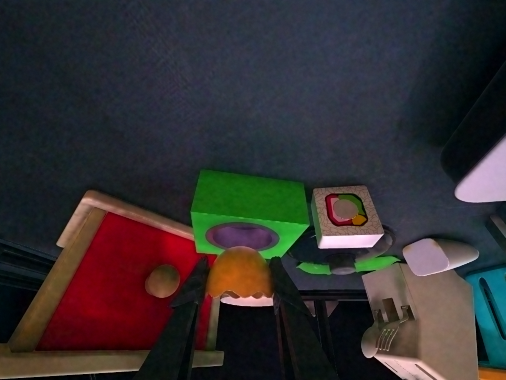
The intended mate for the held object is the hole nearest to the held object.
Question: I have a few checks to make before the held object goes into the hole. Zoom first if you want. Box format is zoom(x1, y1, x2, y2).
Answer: zoom(150, 180, 280, 310)
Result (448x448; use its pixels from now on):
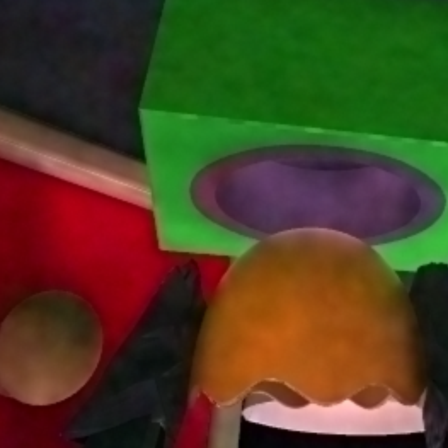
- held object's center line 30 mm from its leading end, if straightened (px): [303, 399]

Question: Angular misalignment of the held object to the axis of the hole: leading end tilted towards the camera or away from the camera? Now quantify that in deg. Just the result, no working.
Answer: towards, 7°

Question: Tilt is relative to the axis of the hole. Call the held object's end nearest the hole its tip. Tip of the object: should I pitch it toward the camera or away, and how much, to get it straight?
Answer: Away, 7°
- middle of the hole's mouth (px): [317, 204]

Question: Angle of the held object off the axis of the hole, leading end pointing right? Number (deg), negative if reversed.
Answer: -1

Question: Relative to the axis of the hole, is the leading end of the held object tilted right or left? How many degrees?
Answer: left, 1°
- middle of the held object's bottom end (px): [313, 231]
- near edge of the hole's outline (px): [321, 157]
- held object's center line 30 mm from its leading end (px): [307, 401]
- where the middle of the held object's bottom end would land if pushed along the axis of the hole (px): [316, 198]

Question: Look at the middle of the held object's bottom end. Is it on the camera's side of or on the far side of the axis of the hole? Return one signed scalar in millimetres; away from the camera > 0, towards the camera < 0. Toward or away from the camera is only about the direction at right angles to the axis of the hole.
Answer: -2.8
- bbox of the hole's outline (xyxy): [214, 157, 420, 241]
